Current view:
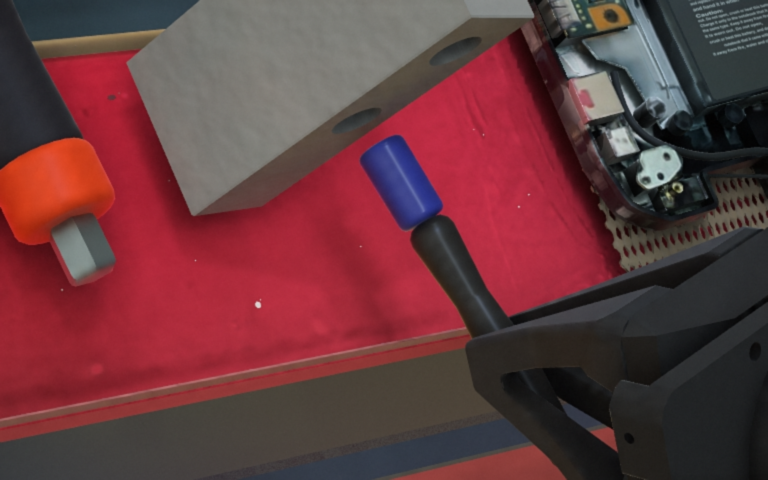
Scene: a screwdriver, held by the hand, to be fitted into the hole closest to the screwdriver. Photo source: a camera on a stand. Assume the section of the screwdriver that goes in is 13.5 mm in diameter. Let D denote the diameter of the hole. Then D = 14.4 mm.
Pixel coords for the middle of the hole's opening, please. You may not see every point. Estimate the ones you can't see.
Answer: [356, 120]

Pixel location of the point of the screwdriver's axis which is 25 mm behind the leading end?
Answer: [427, 225]

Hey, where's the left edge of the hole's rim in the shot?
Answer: [331, 132]

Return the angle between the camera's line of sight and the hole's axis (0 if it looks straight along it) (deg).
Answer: 75

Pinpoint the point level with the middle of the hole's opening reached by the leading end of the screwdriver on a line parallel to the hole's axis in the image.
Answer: [366, 120]

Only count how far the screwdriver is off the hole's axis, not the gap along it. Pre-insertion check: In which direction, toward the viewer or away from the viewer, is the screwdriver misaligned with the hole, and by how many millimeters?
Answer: Away from the viewer, 4.0 mm

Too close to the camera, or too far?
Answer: Too far.

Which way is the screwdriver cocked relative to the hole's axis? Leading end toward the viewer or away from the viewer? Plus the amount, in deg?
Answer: 6 deg toward

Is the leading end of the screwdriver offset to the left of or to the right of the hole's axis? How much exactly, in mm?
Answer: 2.4 mm right

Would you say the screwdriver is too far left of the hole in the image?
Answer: No

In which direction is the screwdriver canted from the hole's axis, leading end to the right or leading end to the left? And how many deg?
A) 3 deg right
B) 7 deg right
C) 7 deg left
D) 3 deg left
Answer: C
